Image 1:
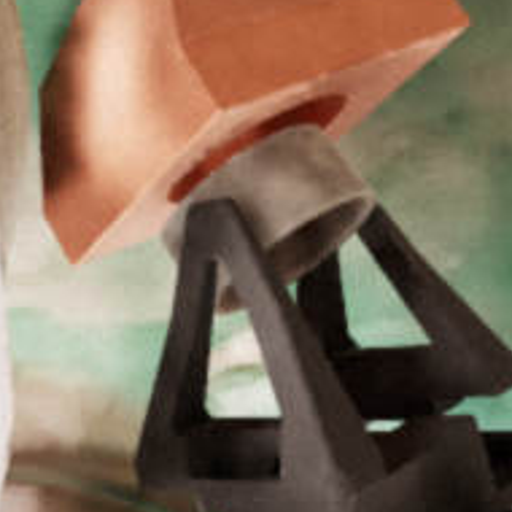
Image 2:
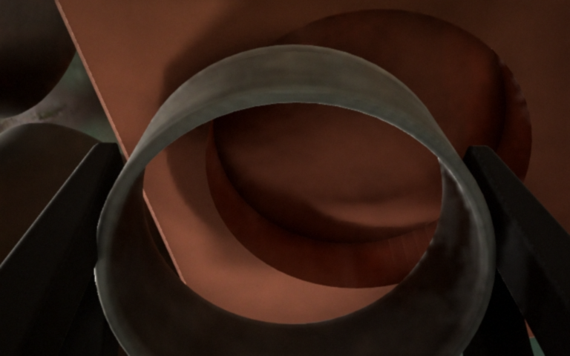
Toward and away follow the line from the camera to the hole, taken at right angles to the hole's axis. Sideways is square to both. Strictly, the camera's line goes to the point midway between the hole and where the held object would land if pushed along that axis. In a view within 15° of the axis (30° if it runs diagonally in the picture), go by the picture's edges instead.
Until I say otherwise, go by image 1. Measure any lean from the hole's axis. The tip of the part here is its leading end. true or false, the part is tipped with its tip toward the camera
false
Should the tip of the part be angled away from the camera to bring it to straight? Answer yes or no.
no
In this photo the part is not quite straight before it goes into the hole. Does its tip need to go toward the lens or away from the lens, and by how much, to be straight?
Toward the lens, 5°
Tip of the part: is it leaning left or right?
Left.
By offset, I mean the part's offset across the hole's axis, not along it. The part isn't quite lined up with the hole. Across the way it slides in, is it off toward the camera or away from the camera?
toward
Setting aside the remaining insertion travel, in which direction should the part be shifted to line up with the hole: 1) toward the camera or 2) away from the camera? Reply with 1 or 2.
2
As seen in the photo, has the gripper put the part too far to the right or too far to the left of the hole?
It has put it too far to the left.
